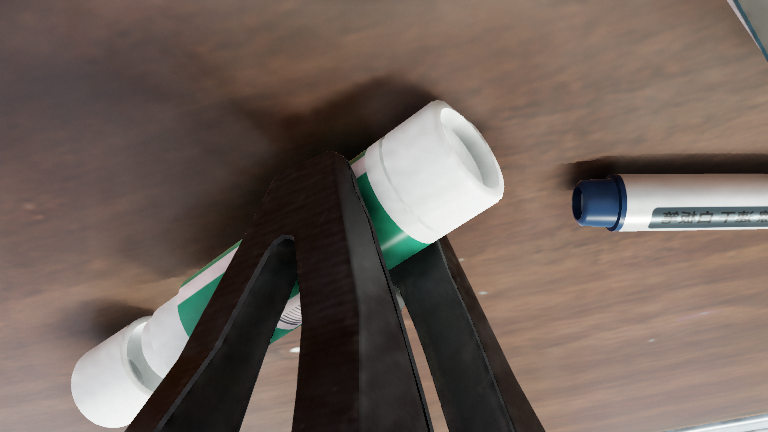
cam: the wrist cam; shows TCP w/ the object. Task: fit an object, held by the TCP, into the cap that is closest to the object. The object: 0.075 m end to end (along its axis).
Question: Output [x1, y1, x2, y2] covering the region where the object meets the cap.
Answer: [0, 182, 250, 432]
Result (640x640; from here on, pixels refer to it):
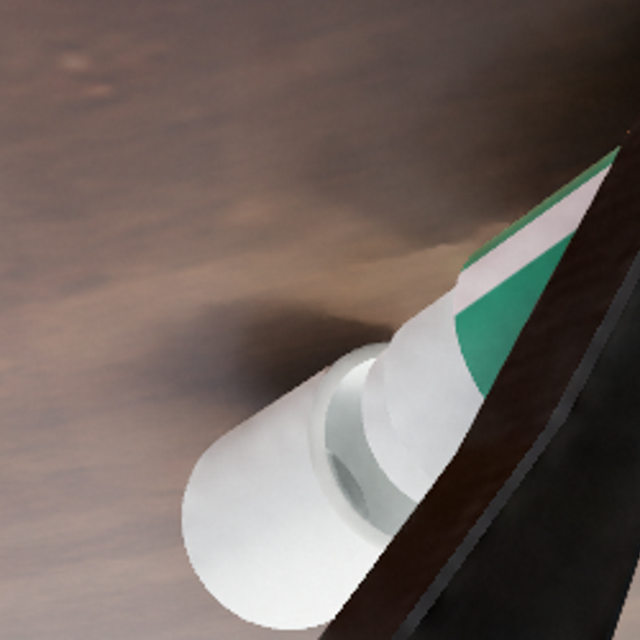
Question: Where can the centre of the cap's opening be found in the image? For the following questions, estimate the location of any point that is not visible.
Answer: (412, 448)
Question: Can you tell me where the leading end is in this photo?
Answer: (434, 432)
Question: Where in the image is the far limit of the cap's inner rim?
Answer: (478, 408)
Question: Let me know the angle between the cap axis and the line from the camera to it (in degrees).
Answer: 39 deg
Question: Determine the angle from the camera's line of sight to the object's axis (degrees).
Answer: 47 deg
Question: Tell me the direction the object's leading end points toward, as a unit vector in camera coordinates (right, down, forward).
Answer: [-0.75, 0.50, 0.44]
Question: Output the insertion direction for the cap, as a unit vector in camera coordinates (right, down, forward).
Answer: [-0.72, 0.43, 0.54]
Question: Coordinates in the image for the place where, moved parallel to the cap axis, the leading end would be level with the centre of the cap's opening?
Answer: (331, 492)
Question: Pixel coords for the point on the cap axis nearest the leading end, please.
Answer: (513, 388)
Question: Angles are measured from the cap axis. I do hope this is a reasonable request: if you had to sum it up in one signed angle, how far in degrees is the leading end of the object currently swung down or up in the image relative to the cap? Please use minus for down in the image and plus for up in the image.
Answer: -3°
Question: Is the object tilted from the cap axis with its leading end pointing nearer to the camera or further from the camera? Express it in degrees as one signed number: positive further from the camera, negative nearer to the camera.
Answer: -7
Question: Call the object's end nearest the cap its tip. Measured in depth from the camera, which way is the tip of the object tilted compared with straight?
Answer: Toward the camera
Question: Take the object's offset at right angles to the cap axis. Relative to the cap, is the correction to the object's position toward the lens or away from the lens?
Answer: Away from the lens
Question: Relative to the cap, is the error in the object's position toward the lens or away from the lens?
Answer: Toward the lens
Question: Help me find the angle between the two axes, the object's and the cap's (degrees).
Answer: 7 deg
